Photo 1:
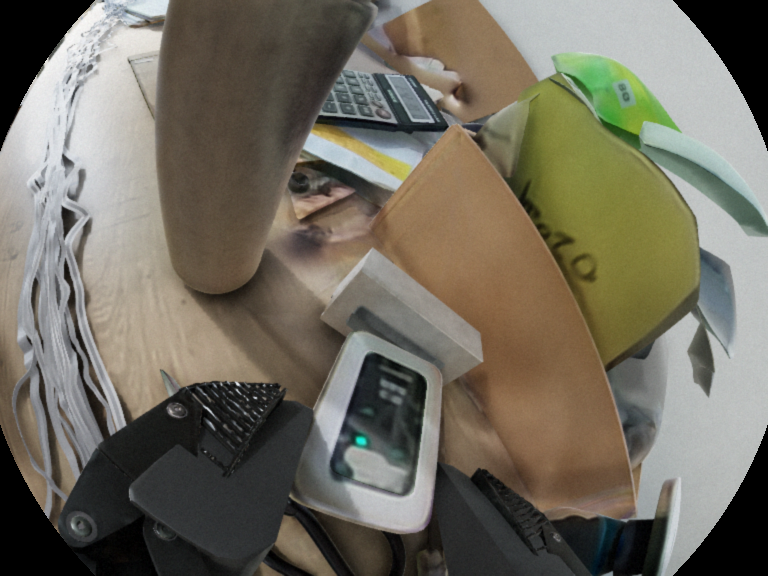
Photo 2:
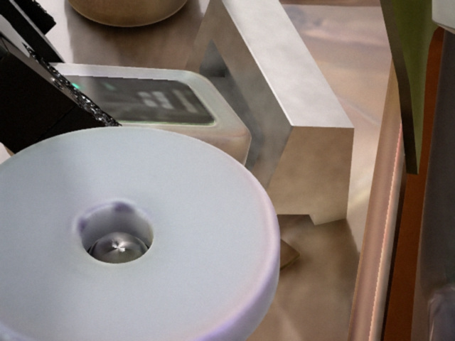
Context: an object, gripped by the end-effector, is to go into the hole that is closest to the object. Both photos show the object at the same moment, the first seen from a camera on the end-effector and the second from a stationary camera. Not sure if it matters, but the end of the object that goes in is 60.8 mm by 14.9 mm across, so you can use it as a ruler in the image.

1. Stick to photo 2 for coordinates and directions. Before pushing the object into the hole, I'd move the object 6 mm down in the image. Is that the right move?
No. That move goes the wrong way. Turn the object 11° clockwise, as seen from its rear end. Shift the object 6 mm up in the image. Then push it straight in.
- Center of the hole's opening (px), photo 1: [396, 345]
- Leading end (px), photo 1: [395, 353]
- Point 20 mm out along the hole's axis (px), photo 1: [390, 371]
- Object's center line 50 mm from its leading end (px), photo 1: [377, 426]
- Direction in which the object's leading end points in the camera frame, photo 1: [0.19, -0.53, 0.83]
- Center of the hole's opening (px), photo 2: [230, 104]
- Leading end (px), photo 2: [227, 119]
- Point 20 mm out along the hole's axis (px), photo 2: [184, 102]
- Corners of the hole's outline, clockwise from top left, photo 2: [210, 36], [265, 138], [250, 174], [197, 72]
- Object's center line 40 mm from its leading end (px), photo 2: [135, 116]
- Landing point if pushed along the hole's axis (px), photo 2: [228, 119]
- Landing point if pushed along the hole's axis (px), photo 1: [395, 352]
